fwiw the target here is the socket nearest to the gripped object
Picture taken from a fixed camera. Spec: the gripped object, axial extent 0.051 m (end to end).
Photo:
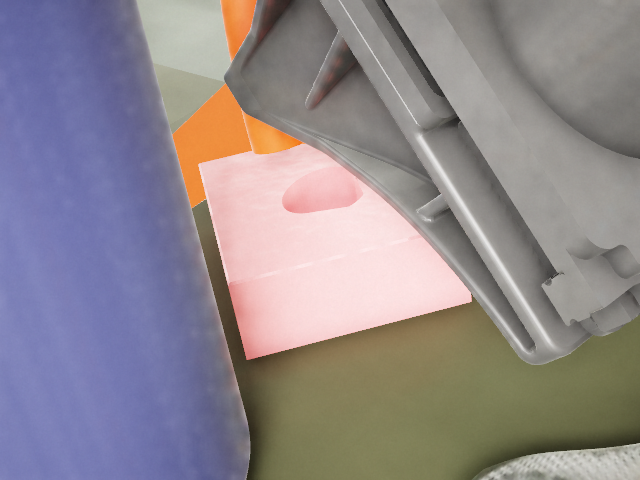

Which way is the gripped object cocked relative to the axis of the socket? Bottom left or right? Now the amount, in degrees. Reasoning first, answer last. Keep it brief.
Bottom at (289, 141)
10 mm back along its center line: (281, 106)
If it were straight, that would be at (283, 109)
The difference has a component of 2.0 px left
At about 3.65 px/mm, that's 2.0 / 3.65 = 0.5 mm
Its rear end leans asin(0.5 / 10) = 3° that way, so its bottom points right
=> Right, 3 degrees

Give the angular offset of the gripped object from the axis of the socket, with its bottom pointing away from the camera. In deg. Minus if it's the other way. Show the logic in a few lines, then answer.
Bottom at (289, 141)
10 mm back along its center line: (281, 106)
If it were straight, that would be at (283, 109)
The difference has a component of 4.3 px away from the camera
At about 1.65 px/mm, that's 4.3 / 1.65 = 2.6 mm
Its rear end leans asin(2.6 / 10) = 15° that way, so its bottom points toward the camera
=> -15

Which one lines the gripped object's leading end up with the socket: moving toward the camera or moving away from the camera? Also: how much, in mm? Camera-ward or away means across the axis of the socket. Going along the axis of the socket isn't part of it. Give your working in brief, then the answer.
Bottom at (289, 141), socket at (321, 190)
Gap along the axis ≈ 15.4 mm
Pushed straight in, it lands at (298, 187)
Its miss has a component of 6.5 px away from the camera
Scale that way ≈ 1.82 px/mm
Offset = 6.5 / 1.82 = 3.6 mm
=> Toward, 3.6 mm
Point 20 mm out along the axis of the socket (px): (310, 128)
